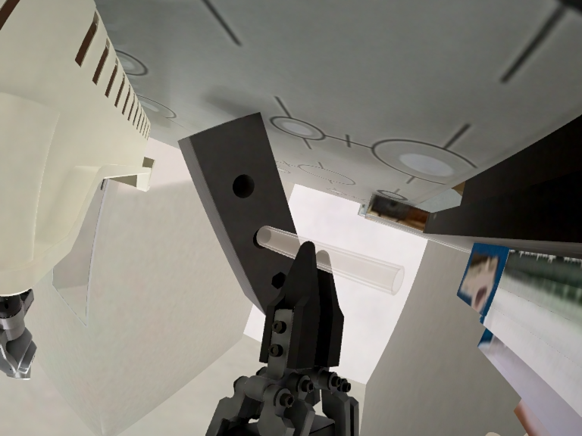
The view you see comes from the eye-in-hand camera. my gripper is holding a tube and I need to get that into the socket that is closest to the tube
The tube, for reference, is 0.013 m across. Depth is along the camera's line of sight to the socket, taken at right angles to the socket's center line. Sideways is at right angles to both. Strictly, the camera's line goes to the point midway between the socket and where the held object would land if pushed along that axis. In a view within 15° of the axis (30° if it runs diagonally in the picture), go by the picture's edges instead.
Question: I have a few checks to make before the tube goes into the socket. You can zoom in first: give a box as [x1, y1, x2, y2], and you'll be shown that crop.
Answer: [210, 180, 310, 280]
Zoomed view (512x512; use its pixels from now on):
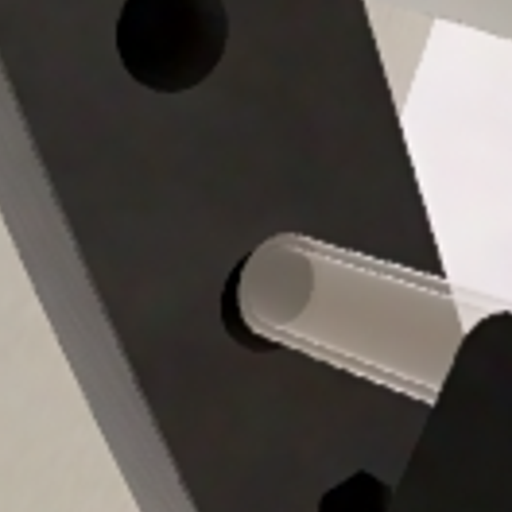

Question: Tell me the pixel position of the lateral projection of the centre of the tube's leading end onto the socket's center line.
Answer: (278,303)

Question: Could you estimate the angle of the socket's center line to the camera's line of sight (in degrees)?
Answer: 34°

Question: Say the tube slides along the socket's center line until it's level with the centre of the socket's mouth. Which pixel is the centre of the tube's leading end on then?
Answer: (273,281)

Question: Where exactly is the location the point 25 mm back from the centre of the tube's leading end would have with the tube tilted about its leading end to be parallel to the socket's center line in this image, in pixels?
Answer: (397,350)

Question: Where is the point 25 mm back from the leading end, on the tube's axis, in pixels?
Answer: (422,335)

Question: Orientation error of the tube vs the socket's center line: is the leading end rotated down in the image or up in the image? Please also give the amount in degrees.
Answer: Down, 6°

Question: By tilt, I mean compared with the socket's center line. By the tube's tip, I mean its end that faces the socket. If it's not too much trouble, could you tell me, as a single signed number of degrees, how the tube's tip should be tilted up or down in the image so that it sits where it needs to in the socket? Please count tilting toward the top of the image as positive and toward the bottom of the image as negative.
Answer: +6°

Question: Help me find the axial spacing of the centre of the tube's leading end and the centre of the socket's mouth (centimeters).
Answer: 0.2 cm

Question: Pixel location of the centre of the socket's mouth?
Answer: (270,298)

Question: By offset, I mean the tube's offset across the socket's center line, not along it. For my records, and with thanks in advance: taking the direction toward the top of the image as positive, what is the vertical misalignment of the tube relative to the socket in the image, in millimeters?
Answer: +2 mm

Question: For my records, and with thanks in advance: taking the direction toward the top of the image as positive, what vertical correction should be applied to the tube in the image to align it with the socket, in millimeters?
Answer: -2 mm

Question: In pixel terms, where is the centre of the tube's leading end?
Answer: (281,286)

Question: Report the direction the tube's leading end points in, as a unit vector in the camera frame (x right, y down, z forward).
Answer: [-0.68, -0.16, 0.72]

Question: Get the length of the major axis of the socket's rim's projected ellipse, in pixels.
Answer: 114 px

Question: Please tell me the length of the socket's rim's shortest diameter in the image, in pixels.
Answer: 92 px

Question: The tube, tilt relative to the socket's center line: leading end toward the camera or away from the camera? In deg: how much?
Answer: Toward, 5°

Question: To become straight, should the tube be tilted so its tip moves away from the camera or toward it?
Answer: It should be tilted so its tip moves away from the camera.

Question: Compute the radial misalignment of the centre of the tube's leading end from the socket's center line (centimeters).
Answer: 0.2 cm
